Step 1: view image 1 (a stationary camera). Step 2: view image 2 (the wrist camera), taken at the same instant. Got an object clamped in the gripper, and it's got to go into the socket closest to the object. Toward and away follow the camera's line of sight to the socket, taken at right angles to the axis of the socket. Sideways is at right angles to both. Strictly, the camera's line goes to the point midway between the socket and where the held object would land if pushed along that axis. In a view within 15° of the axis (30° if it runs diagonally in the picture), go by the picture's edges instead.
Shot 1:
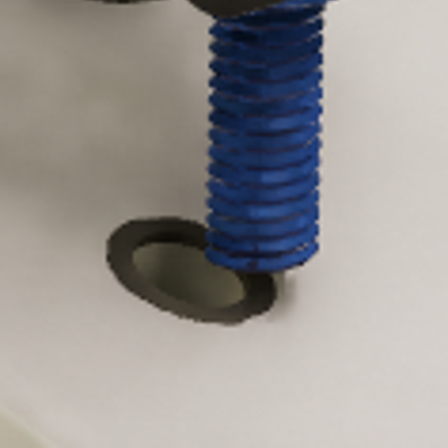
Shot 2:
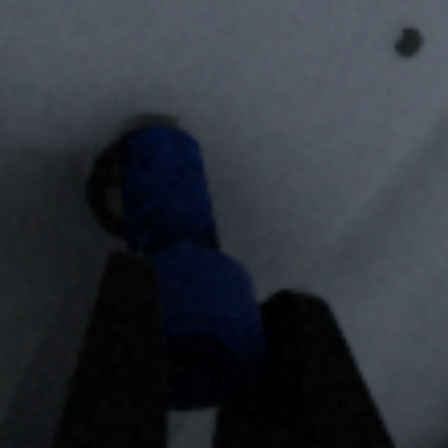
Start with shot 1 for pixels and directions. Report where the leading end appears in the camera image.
[261, 254]
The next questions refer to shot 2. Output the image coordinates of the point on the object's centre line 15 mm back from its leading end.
[174, 258]
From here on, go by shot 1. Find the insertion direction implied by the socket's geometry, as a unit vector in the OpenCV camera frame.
[-0.34, 0.88, 0.32]
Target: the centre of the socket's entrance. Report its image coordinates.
[190, 268]
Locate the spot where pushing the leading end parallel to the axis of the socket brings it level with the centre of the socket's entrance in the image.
[250, 283]
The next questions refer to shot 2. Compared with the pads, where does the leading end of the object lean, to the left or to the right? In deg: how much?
3.1° right
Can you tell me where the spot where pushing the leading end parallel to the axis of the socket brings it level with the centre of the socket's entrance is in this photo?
[150, 145]
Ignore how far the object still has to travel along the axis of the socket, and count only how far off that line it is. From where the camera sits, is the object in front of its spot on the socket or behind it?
in front
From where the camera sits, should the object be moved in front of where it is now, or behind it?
behind
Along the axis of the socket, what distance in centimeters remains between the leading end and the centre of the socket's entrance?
0.3 cm
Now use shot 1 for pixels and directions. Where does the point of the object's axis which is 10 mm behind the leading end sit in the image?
[264, 121]
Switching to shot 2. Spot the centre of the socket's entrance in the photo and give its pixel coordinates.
[146, 186]
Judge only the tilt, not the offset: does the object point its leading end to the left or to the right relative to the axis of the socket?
right
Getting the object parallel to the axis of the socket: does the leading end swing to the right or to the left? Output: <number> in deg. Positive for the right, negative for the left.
-20.6
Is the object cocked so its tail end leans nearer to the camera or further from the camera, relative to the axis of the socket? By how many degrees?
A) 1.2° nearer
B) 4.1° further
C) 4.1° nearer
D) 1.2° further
B
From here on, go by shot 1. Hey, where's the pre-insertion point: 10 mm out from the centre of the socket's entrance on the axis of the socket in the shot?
[235, 153]
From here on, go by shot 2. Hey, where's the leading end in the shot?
[159, 155]
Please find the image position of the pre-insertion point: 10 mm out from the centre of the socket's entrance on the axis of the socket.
[182, 227]
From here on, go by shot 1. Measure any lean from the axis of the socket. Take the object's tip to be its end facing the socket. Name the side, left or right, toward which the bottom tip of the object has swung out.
right
